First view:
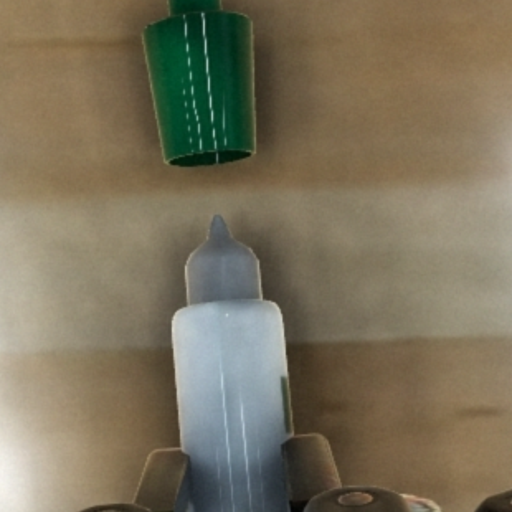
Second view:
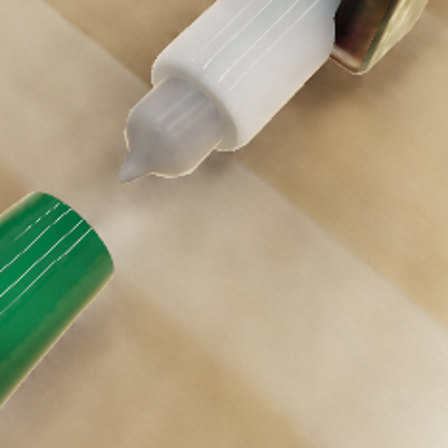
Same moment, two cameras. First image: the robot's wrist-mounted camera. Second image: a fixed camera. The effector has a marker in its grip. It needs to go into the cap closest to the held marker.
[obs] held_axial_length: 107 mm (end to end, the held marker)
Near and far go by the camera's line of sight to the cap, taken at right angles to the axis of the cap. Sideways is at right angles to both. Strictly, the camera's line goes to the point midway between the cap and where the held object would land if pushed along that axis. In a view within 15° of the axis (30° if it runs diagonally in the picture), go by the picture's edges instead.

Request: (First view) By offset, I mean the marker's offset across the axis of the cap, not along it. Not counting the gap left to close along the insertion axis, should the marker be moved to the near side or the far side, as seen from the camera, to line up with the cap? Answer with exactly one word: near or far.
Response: far
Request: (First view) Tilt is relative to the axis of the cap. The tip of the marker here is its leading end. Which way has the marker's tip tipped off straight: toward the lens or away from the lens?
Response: Away from the lens, by 6.7°.
